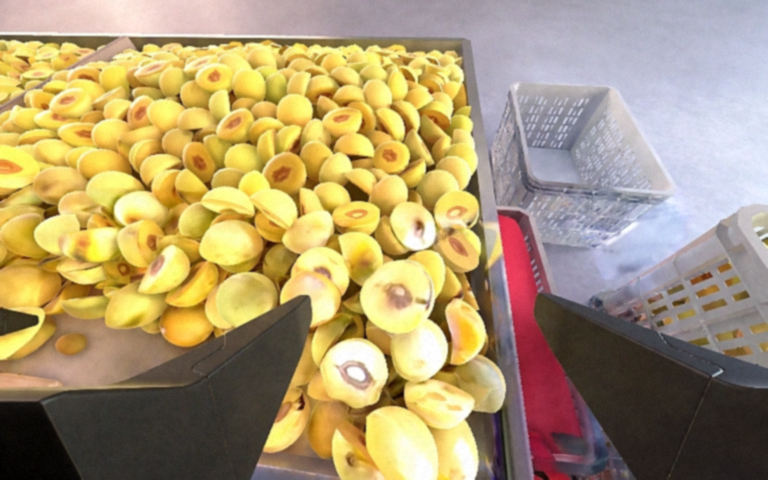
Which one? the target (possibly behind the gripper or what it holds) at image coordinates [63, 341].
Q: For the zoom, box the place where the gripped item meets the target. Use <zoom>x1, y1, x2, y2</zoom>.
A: <zoom>0, 280, 110, 390</zoom>
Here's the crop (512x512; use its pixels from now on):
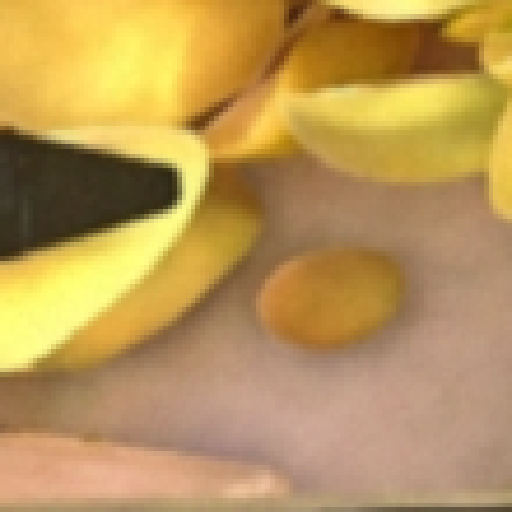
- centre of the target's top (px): [297, 287]
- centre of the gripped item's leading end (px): [88, 244]
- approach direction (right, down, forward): [0.03, 0.55, 0.84]
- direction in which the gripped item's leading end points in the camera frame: [0.27, 0.57, 0.77]
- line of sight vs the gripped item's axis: 70°
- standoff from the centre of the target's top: 55.7 mm
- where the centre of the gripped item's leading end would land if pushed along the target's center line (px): [316, 293]
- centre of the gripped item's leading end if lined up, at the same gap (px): [67, 238]
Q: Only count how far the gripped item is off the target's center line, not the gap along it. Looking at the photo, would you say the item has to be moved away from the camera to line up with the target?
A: Yes
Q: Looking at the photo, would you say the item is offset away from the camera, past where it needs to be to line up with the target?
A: No
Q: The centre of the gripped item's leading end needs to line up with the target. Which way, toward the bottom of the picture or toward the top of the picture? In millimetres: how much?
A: up, 0.5 mm
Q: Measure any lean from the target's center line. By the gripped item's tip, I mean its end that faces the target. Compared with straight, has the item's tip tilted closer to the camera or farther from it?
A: Closer to the camera.
